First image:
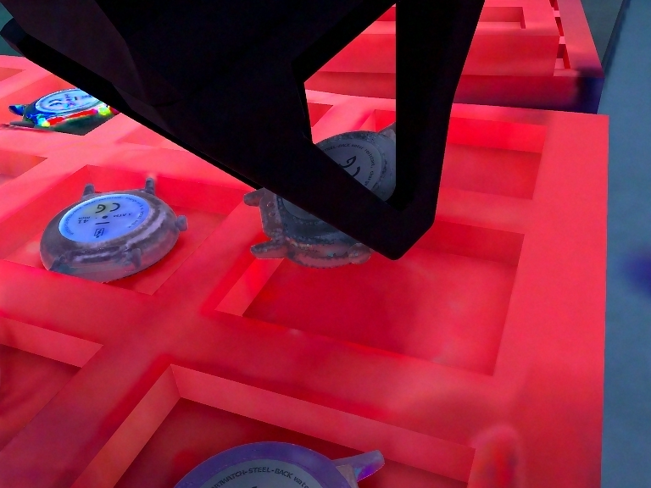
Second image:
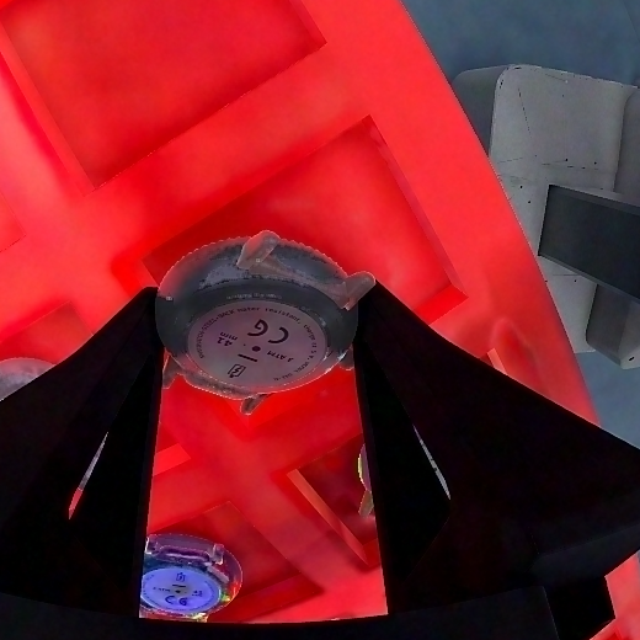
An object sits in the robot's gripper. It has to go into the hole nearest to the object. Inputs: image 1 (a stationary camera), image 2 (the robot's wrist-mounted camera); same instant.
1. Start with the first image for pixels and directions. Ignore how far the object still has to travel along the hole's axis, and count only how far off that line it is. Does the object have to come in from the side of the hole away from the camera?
Yes

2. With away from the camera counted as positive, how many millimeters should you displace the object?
-10 mm

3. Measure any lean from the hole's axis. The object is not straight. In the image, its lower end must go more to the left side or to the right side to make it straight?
left

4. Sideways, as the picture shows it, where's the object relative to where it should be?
Too far left

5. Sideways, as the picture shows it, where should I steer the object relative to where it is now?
Further right

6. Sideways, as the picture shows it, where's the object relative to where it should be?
Too far left

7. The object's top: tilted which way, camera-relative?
Toward the camera.
